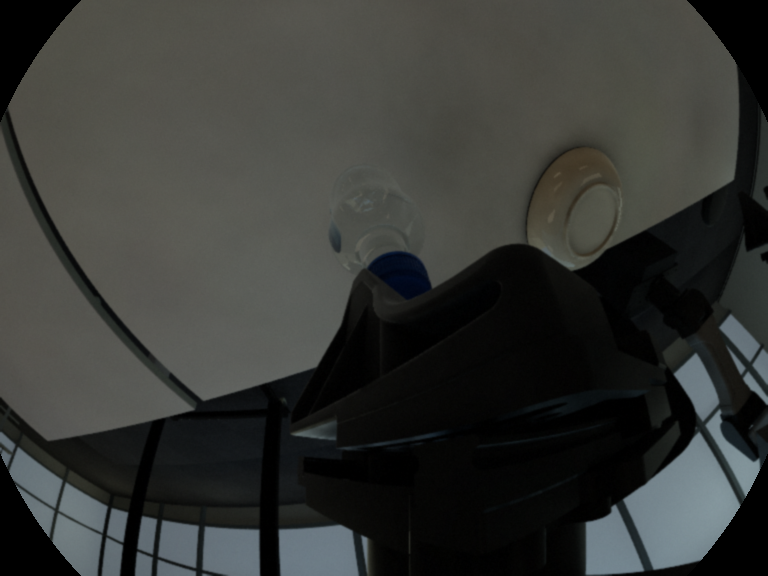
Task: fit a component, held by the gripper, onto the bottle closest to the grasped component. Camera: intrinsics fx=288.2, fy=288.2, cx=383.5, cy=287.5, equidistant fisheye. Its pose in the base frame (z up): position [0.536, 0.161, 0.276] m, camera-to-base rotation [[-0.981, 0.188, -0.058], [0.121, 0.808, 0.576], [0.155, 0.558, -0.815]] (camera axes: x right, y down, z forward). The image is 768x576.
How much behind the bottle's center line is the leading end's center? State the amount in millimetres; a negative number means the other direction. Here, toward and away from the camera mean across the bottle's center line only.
+3.1
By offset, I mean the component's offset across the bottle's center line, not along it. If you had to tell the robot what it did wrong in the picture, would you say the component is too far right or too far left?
I'd say it's too far right.
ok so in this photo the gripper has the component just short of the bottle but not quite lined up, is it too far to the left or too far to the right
too far to the right
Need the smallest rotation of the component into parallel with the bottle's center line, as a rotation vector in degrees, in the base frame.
[5, -3, 0]
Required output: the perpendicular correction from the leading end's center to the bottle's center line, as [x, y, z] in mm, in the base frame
[2.2, -2.7, 0.0]
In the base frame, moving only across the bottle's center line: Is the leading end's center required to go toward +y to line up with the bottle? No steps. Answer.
No
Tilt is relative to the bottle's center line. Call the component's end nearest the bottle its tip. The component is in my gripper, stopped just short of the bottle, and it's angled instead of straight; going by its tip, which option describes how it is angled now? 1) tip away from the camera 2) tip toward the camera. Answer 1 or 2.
2
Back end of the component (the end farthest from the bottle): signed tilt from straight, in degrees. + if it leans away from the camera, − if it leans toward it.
4°
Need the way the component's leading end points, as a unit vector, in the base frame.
[-0.06, -0.09, -0.99]
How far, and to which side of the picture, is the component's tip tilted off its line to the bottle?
4° to the right
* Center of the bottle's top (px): (387, 264)
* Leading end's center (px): (395, 277)
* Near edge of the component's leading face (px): (386, 252)
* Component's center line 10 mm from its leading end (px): (398, 290)
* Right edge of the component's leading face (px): (425, 268)
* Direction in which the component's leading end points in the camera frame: [-0.11, -0.64, 0.76]
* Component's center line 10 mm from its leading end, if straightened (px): (399, 288)
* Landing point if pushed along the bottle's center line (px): (392, 268)
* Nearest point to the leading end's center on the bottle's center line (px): (390, 273)
